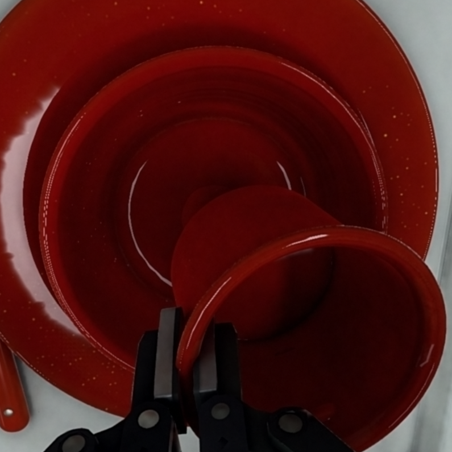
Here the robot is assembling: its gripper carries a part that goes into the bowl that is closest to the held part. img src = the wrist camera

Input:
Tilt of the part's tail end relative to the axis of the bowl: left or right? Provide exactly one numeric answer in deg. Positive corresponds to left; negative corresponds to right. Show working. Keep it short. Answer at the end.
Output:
Leading end at (256, 268)
50 mm back along its center line: (289, 318)
If it were straight, that would be at (285, 312)
The difference has a component of 4.5 px right
At about 2.61 px/mm, that's 4.5 / 2.61 = 1.7 mm
Its tail end leans asin(1.7 / 50) = 2° that way, so its leading end points left
So: -2
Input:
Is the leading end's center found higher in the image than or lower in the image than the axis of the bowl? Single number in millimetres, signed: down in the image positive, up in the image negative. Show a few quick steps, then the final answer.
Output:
Leading end at (256, 268), bowl at (227, 240)
Gap along the axis ≈ 10.9 mm
Pushed straight in, it lands at (251, 261)
Its miss has a component of 22.1 px down in the image
Scale that way ≈ 2.01 px/mm
Offset = 22.1 / 2.01 = 11.0 mm
So: 11.0
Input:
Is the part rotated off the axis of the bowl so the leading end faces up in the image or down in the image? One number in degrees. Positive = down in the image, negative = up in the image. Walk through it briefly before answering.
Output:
Leading end at (256, 268)
50 mm back along its center line: (289, 318)
If it were straight, that would be at (285, 312)
The difference has a component of 7.0 px down in the image
At about 2.45 px/mm, that's 7.0 / 2.45 = 2.9 mm
Its tail end leans asin(2.9 / 50) = 3° that way, so its leading end points up in the image
So: -3
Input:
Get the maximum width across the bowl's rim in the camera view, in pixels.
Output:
336 px
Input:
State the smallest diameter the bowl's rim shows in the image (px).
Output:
322 px
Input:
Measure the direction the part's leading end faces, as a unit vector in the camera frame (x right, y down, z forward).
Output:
[-0.26, -0.42, 0.87]
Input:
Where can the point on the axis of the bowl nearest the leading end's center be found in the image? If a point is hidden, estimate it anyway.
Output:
(231, 247)
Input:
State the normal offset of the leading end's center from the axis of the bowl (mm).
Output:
15.7 mm
